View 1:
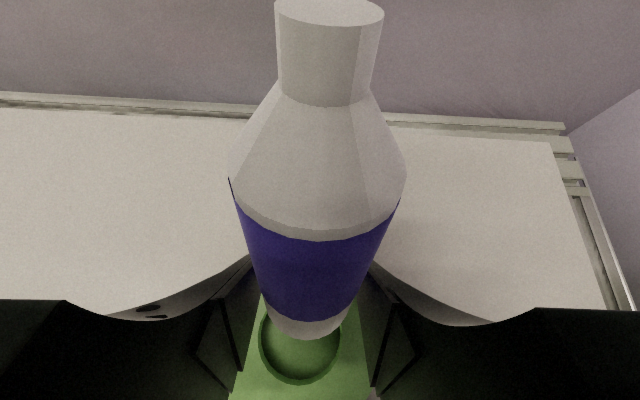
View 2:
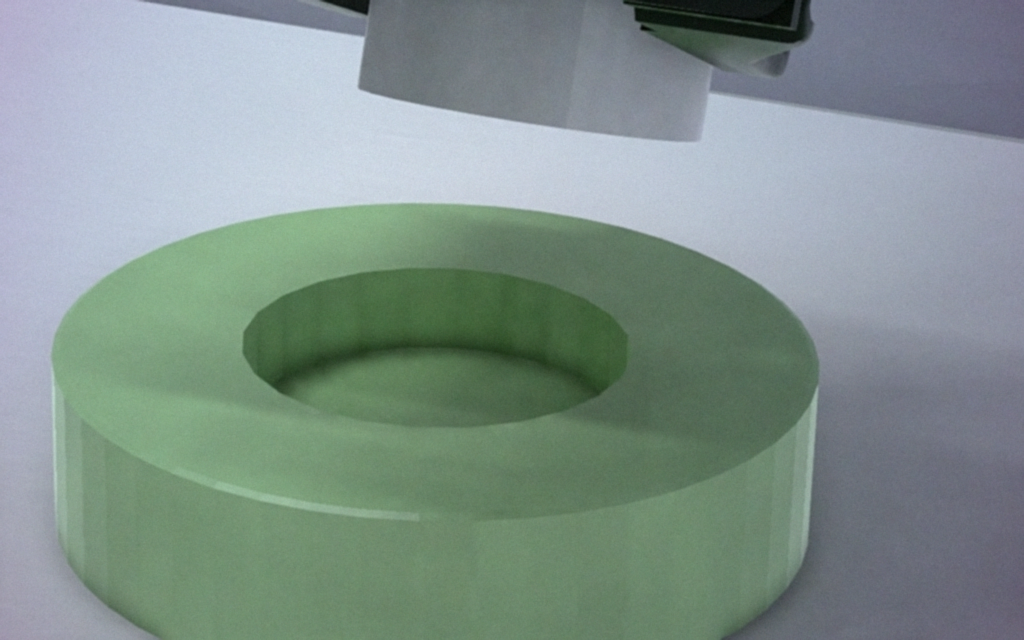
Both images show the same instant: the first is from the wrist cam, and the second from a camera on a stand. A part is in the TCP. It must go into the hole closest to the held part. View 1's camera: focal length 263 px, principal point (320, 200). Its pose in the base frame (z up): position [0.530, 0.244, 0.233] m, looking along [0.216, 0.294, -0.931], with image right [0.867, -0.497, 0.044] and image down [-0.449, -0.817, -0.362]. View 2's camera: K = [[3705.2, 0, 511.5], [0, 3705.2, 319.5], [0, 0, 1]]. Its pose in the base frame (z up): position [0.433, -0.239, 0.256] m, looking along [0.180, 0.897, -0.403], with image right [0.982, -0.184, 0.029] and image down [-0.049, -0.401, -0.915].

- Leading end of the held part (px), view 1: (307, 293)
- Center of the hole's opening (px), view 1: (300, 335)
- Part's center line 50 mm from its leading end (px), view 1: (311, 251)
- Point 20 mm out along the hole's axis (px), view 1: (299, 339)
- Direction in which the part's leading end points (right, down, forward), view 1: [-0.06, 0.64, 0.77]
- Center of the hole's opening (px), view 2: (436, 344)
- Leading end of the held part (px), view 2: (528, 113)
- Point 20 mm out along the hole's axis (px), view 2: (439, 212)
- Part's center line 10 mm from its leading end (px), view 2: (539, 44)
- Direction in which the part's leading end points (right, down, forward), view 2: [-0.15, 0.98, 0.11]
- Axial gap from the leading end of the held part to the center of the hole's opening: 26.6 mm
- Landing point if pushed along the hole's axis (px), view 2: (523, 284)
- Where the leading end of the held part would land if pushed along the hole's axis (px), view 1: (307, 294)
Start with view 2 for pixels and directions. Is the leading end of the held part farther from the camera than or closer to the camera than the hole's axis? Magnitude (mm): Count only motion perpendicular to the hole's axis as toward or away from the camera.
Farther, 22.1 mm
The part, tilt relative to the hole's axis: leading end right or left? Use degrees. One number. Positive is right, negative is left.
-7
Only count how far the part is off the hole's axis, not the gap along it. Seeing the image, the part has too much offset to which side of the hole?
The right
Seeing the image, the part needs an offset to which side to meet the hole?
The left
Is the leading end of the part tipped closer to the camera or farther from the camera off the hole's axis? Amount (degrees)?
Closer, 17°
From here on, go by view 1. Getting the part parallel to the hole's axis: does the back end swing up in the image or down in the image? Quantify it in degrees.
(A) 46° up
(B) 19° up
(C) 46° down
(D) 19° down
D
